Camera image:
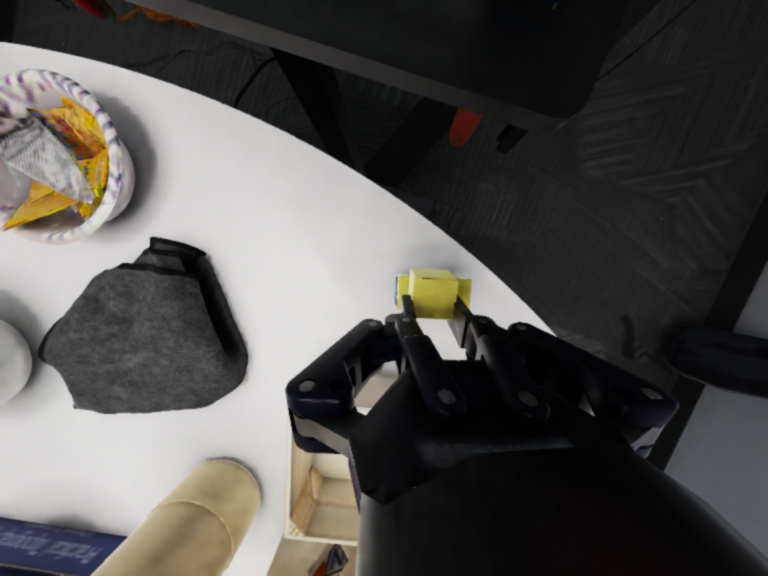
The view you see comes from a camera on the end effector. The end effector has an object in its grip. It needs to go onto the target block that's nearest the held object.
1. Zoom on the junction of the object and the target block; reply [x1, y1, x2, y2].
[340, 220, 490, 370]
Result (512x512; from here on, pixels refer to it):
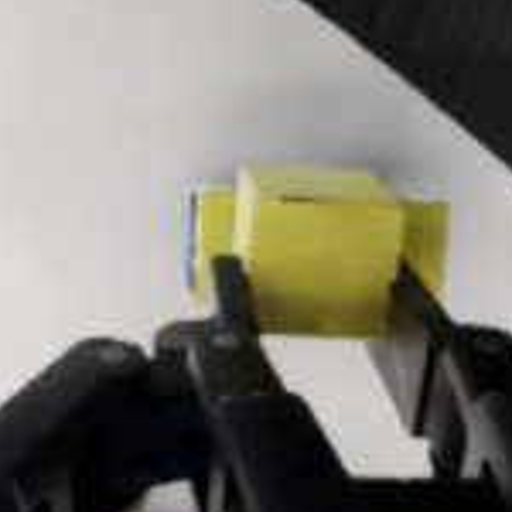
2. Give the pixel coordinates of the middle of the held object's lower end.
(299, 228)
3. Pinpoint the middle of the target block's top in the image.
(320, 254)
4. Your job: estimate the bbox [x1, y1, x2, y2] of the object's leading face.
[229, 163, 374, 291]
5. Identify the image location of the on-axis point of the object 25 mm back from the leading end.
(319, 267)
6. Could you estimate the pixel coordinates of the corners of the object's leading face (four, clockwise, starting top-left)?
(240, 163), (374, 170), (356, 291), (229, 284)
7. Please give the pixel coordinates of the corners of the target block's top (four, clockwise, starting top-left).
(200, 188), (451, 201), (441, 321), (193, 307)
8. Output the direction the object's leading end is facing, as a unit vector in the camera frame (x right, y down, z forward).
[0.03, -0.32, 0.95]
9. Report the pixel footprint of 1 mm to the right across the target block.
4.2
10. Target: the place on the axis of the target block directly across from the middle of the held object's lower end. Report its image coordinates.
(325, 257)
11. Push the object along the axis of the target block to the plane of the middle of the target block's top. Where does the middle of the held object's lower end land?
(296, 226)
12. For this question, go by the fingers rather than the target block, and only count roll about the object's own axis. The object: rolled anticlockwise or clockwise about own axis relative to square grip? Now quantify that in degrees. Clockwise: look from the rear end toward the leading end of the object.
Clockwise, 2 degrees
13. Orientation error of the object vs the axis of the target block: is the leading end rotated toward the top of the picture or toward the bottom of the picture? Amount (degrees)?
Up, 13 degrees
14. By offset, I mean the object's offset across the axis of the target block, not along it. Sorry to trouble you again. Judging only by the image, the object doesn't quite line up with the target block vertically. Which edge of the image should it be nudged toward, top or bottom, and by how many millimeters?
Bottom, 6.7 mm
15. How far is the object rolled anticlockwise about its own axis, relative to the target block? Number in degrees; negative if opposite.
0
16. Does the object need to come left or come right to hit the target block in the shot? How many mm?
Right, 6.0 mm
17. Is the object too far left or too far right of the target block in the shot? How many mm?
Left, 6.0 mm
